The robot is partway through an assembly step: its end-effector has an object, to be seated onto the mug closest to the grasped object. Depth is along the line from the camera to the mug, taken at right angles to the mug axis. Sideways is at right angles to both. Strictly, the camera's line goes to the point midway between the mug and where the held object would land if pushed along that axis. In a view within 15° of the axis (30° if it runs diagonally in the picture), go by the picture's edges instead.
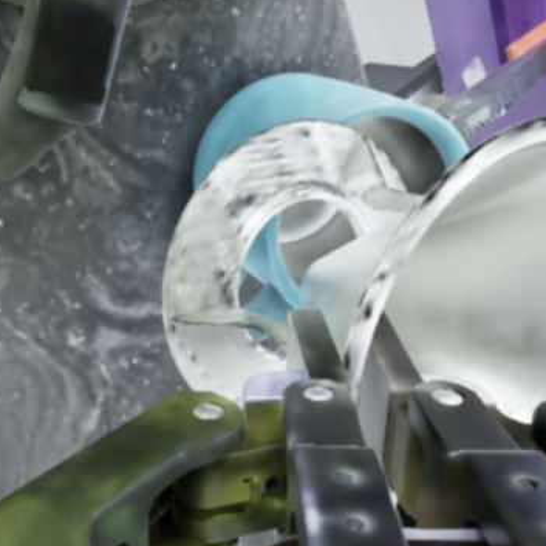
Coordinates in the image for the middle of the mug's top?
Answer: [378, 221]

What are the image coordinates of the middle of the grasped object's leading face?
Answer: [299, 276]

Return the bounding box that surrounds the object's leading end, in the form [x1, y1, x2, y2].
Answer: [162, 120, 412, 421]

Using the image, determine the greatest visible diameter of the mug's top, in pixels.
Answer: 242 px

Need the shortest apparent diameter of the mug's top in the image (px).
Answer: 198 px

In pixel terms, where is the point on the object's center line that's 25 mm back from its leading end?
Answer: [353, 298]

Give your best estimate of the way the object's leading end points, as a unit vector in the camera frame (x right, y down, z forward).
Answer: [-0.50, -0.23, 0.84]

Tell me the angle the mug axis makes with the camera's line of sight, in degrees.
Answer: 35°

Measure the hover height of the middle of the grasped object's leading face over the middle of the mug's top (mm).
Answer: 16.2 mm

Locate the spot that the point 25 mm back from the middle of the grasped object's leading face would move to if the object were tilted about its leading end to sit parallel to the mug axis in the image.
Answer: [336, 306]

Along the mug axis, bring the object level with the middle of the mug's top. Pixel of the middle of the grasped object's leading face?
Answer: [278, 260]

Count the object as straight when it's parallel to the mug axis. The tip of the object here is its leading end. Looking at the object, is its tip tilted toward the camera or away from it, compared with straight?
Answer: toward

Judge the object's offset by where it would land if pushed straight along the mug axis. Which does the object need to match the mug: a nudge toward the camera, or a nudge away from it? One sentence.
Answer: It needs a nudge away from the camera.

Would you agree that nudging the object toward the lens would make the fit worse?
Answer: Yes

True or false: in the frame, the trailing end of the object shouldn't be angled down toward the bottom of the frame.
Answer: False

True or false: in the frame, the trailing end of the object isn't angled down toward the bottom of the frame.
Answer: True

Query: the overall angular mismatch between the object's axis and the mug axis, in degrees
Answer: 13°
